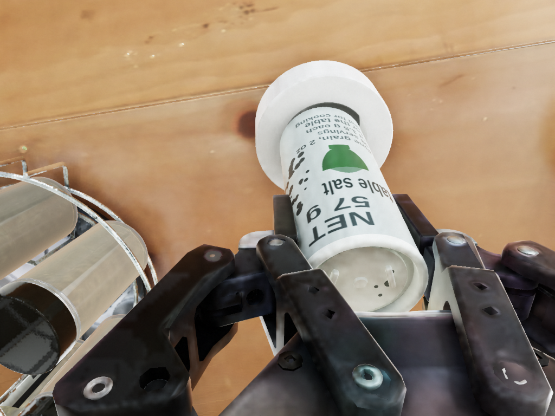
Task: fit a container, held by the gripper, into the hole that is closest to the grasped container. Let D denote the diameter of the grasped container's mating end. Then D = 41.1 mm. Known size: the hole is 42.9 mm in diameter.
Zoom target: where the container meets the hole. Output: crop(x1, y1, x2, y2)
crop(150, 0, 490, 340)
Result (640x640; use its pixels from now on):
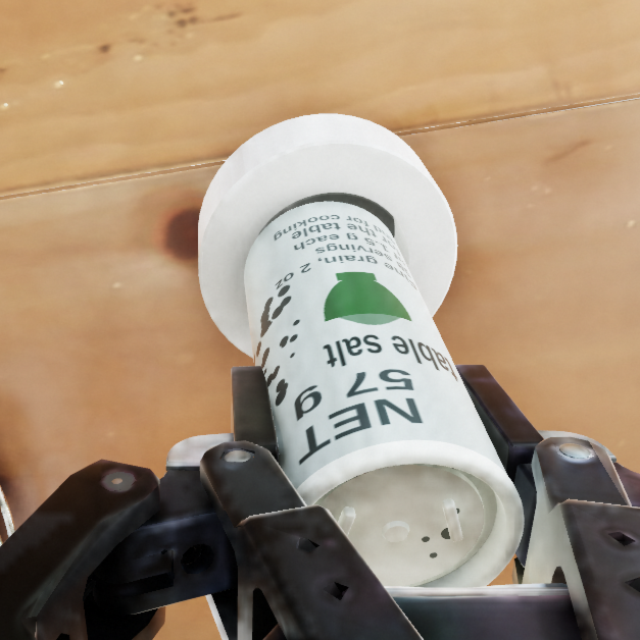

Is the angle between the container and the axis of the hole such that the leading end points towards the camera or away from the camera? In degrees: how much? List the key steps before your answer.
If it were straight, the container would be seen about 29° from end-on
It's seen about 29° from end-on
Its tail end leans 29 - 29 = 0°
Answer: 0 deg

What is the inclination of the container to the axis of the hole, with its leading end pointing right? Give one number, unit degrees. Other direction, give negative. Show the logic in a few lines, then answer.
Leading end at (321,272)
50 mm back along its center line: (352,384)
If it were straight, that would be at (353,383)
The difference has a component of 1.3 px left
At about 4.75 px/mm, that's 1.3 / 4.75 = 0.3 mm
Its tail end leans asin(0.3 / 50) = 0° that way
Answer: 0
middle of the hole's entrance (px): (328,269)
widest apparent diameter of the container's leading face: 156 px
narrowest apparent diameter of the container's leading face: 135 px
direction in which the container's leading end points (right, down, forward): [-0.05, -0.60, 0.80]
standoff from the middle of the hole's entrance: 0.9 mm
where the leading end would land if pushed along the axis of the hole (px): (320,271)
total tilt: 0 deg
